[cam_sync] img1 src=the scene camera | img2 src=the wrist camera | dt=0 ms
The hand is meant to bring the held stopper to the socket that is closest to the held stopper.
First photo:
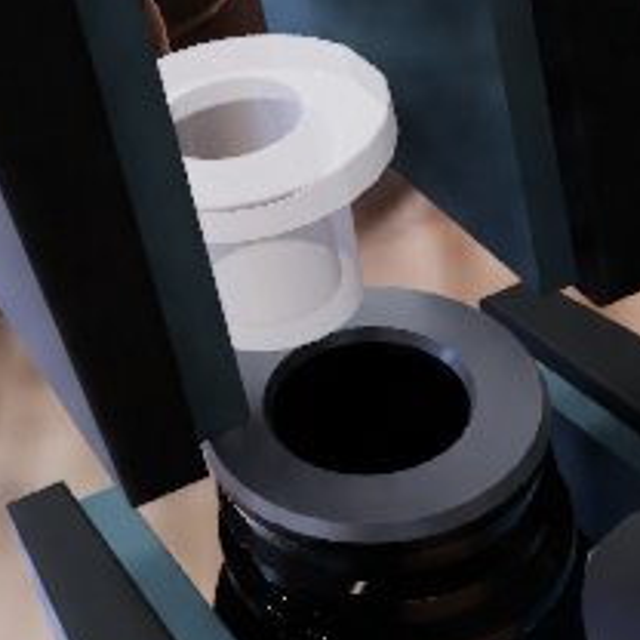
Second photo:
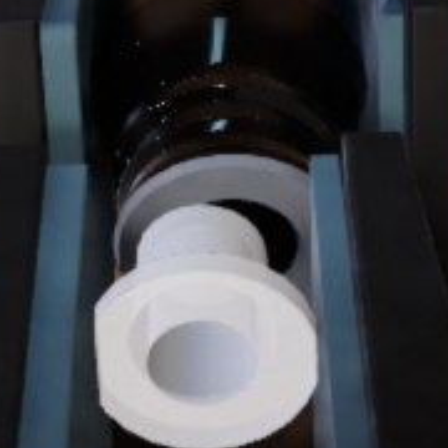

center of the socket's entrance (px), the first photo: [367, 398]
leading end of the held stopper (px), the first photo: [274, 295]
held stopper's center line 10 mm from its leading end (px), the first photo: [238, 152]
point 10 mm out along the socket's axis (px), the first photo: [340, 264]
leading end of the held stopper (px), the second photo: [201, 255]
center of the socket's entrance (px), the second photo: [231, 252]
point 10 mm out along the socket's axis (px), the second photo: [234, 342]
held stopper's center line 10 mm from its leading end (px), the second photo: [202, 342]
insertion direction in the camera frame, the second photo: [0.01, -0.57, 0.82]
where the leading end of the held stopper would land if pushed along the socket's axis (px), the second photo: [201, 209]
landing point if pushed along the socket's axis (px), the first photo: [289, 363]
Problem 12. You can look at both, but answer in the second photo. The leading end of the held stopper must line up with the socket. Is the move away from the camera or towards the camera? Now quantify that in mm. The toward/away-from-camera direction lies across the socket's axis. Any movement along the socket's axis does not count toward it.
away, 4.7 mm
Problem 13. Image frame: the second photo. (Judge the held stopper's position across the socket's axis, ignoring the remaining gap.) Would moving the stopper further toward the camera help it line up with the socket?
No
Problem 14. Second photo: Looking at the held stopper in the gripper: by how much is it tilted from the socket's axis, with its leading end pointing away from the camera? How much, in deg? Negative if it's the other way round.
+4.5
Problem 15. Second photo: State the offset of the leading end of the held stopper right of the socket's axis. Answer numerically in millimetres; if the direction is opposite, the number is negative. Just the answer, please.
-2.4
